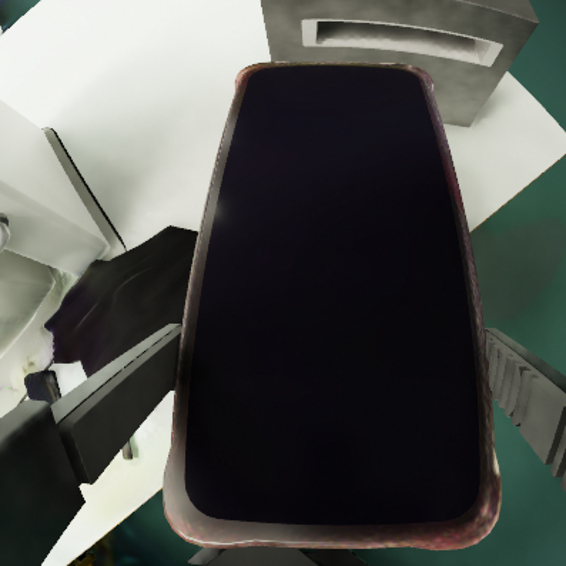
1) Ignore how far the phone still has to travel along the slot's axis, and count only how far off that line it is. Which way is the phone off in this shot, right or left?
It's off to the left.

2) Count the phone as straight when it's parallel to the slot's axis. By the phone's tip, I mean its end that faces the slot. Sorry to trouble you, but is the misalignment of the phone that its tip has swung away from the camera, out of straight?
Yes

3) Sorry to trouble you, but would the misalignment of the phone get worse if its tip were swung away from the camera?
Yes

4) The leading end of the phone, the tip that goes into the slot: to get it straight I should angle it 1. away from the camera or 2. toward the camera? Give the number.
2

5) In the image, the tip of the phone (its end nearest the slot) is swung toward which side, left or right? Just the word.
left

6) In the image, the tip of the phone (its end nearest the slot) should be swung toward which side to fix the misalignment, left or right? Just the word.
right
